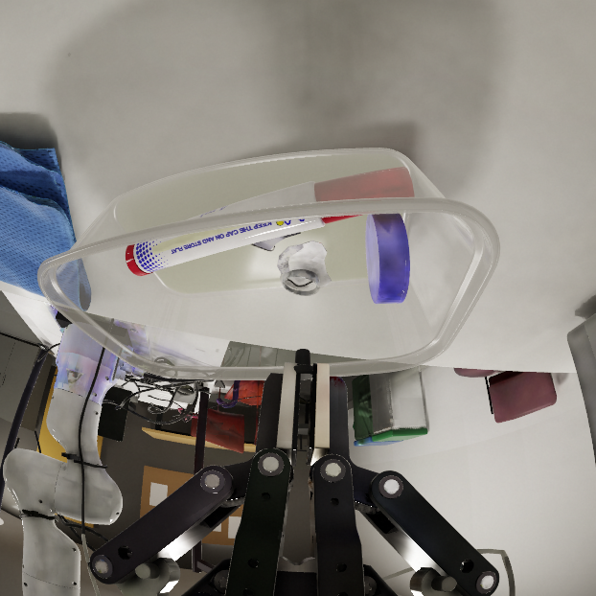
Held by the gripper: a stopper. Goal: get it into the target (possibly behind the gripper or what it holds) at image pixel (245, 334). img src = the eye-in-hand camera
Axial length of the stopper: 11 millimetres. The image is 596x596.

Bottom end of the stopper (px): (302, 350)
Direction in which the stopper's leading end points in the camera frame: [0.00, -0.83, 0.56]
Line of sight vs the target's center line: 63°
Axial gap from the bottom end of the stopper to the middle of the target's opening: 2.6 mm
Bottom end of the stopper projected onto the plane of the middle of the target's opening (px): (302, 345)
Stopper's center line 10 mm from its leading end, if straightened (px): (302, 374)

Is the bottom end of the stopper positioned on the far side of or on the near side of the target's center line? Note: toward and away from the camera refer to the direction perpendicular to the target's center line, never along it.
Far side

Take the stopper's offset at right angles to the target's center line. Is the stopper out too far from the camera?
Yes

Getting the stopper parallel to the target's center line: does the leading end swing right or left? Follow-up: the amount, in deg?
1° right

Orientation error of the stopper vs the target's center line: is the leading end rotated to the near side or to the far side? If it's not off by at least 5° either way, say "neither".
neither
